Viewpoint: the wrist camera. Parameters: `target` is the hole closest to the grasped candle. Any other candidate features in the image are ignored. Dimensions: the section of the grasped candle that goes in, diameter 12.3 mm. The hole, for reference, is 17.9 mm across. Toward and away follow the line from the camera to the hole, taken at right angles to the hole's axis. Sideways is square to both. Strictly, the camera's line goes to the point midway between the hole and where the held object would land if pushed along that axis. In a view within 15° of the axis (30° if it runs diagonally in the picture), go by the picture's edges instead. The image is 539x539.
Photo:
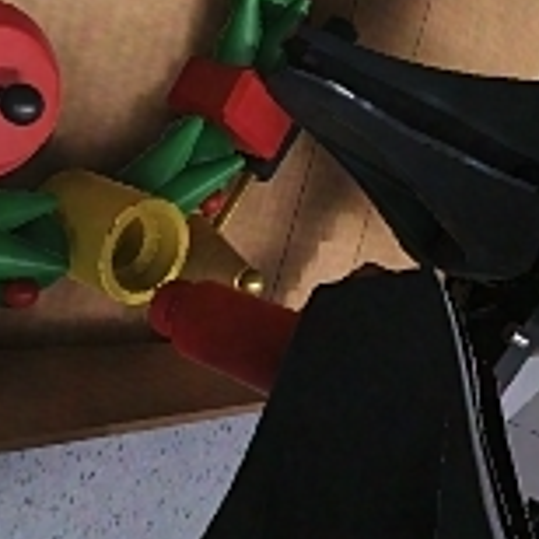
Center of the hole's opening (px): x=147, y=252
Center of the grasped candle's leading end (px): x=170, y=305
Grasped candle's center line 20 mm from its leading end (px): x=235, y=332
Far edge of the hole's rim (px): x=174, y=265
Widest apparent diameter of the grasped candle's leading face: 60 px
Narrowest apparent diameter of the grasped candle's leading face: 44 px
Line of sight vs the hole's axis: 45°
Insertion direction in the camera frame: [-0.81, -0.26, 0.52]
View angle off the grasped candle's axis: 42°
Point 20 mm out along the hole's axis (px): x=212, y=280
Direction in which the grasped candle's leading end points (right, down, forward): [-0.77, -0.20, 0.60]
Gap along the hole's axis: 0.0126 m
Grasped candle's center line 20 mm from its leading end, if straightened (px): x=240, y=338
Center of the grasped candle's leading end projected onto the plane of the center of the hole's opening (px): x=130, y=286

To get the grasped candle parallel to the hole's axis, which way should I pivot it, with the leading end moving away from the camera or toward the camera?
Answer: Toward

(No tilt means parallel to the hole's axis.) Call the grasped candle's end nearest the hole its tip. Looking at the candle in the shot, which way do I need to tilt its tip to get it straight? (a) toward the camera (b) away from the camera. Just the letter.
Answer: a

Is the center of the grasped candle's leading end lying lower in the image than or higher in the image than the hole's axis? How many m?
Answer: 0.0082 m lower

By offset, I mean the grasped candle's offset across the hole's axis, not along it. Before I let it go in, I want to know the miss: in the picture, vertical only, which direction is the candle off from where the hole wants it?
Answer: Down
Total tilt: 6°
